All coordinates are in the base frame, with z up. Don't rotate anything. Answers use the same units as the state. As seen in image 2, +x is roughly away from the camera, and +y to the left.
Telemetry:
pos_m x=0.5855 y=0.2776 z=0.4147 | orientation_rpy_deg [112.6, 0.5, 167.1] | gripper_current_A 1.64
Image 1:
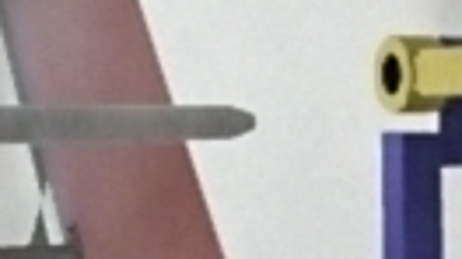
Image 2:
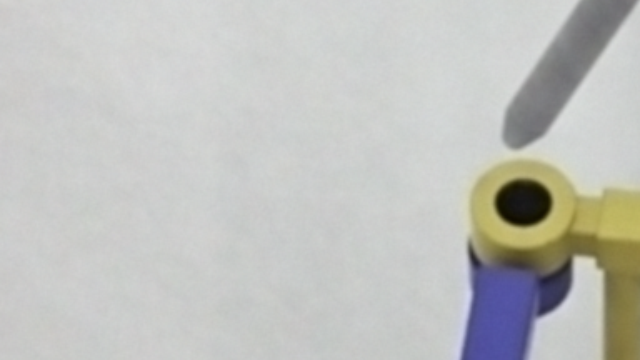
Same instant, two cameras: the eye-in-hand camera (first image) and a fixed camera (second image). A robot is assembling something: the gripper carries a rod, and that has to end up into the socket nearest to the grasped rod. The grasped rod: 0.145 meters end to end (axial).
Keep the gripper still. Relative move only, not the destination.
x=0.0000 y=0.0000 z=0.0000
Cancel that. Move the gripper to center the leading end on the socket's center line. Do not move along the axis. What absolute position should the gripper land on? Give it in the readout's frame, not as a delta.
x=0.5935 y=0.2758 z=0.4147
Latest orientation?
[112.6, 0.5, 167.1]
